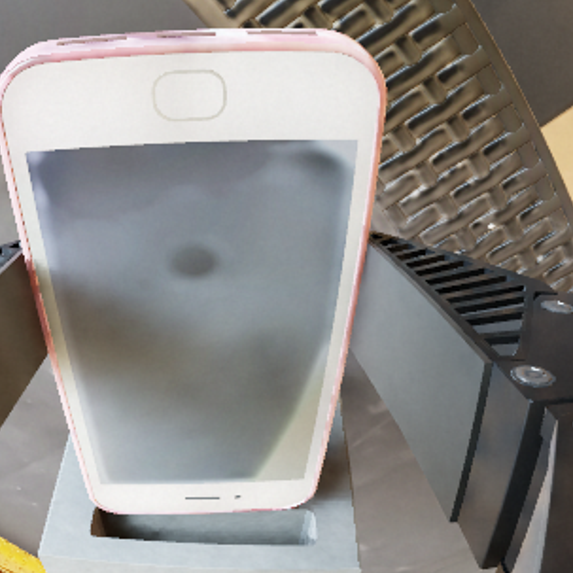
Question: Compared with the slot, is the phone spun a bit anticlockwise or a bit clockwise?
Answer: anticlockwise

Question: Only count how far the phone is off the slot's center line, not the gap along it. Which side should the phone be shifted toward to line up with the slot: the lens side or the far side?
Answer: the lens side

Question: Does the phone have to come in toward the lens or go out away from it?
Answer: in

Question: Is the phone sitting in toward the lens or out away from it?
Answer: out
